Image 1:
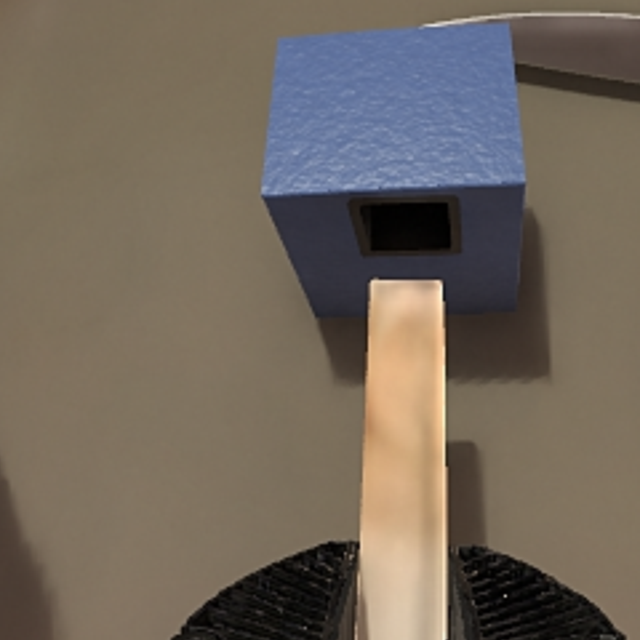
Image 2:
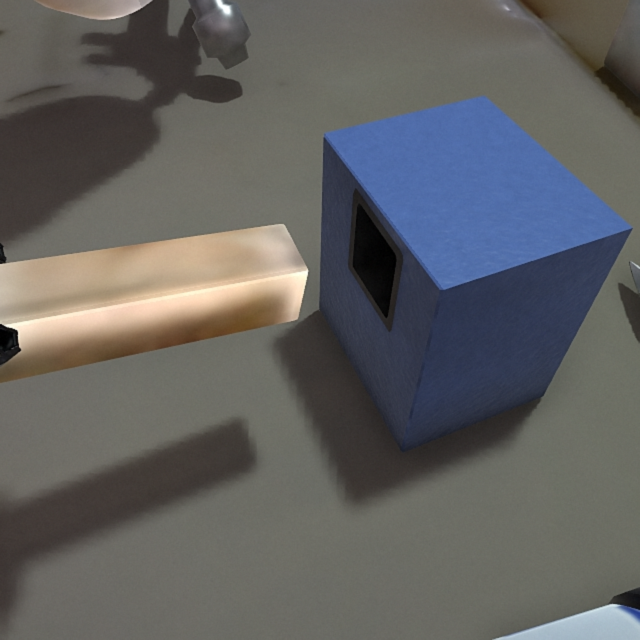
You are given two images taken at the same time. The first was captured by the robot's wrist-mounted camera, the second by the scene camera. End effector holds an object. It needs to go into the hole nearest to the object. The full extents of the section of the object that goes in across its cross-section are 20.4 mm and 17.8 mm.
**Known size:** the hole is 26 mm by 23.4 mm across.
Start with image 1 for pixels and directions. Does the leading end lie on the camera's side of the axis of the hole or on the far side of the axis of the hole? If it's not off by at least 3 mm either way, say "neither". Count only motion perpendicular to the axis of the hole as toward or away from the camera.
Camera's side
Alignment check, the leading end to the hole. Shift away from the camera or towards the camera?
Away
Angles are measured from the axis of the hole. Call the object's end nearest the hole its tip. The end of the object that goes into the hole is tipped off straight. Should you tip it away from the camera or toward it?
toward
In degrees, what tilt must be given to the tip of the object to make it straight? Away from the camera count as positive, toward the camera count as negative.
-8°
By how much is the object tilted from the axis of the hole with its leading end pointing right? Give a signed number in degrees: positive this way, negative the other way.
1
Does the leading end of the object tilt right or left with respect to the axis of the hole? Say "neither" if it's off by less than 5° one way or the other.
neither
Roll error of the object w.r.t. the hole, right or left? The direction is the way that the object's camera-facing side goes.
Right
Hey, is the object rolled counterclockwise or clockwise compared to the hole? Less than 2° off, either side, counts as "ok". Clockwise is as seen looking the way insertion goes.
Clockwise
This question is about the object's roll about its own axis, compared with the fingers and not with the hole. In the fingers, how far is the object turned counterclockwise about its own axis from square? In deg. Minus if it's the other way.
2
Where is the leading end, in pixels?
[407, 299]
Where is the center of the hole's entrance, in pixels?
[407, 227]
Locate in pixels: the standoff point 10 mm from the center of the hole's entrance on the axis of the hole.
[407, 260]
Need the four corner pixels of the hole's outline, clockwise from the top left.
[358, 204], [448, 200], [452, 249], [370, 252]
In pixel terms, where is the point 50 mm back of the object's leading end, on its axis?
[403, 487]
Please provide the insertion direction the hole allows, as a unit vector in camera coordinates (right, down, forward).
[0.03, -0.90, 0.44]
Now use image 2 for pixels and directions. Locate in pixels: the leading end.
[292, 271]
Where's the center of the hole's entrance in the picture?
[372, 261]
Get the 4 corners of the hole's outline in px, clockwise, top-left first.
[357, 200], [397, 255], [387, 320], [352, 266]
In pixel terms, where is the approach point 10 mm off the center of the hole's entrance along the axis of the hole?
[340, 271]
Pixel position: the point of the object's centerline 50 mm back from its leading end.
[94, 308]
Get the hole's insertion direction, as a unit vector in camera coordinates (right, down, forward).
[0.92, -0.30, 0.27]
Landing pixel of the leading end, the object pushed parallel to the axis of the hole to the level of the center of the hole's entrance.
[375, 247]
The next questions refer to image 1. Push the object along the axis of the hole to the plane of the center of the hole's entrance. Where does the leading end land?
[407, 216]
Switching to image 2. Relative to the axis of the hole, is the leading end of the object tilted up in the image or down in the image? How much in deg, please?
Down, 5°
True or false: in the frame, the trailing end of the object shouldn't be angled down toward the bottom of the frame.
False
